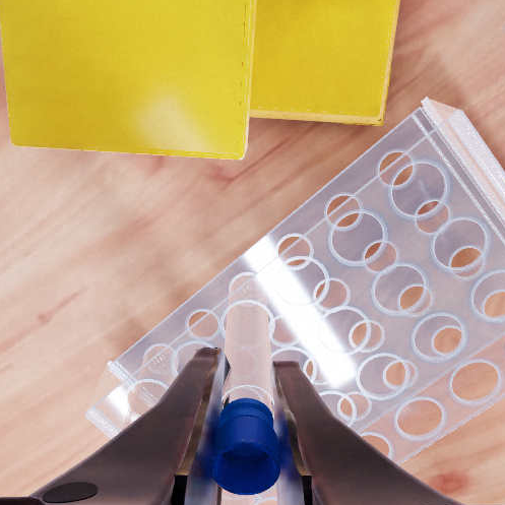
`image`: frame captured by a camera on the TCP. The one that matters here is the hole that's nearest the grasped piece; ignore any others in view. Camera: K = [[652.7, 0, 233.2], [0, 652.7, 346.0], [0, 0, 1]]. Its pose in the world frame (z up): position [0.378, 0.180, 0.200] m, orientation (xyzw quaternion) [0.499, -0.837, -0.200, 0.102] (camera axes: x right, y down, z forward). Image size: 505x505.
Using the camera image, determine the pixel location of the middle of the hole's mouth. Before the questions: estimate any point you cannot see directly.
x=247, y=410
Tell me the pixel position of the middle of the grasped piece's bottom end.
x=246, y=415
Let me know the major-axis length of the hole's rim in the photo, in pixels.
54 px
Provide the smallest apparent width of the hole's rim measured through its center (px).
46 px
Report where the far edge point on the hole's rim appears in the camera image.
x=246, y=432
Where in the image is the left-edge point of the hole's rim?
x=220, y=409
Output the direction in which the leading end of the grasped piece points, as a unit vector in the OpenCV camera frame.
[0.03, -0.50, 0.86]
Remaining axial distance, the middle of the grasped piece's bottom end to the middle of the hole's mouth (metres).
0.0033 m
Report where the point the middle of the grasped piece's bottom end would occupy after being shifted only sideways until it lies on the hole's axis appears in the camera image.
x=247, y=418
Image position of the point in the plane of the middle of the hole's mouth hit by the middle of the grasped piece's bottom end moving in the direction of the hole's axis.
x=246, y=407
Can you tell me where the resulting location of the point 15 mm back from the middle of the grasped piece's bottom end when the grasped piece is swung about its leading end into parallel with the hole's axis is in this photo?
x=245, y=458
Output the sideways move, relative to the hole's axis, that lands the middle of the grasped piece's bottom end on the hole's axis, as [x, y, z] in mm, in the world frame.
[-0.6, 0.2, 0.0]
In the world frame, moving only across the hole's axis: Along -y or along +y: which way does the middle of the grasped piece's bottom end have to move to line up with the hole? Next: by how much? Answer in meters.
+y, 0.0002 m
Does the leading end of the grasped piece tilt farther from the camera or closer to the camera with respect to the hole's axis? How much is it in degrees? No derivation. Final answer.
closer, 4 degrees
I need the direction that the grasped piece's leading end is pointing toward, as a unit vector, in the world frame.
[0.07, -0.04, -1.00]
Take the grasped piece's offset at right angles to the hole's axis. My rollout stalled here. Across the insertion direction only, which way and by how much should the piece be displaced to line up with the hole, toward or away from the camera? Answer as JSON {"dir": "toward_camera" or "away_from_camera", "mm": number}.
{"dir": "away_from_camera", "mm": 0.6}
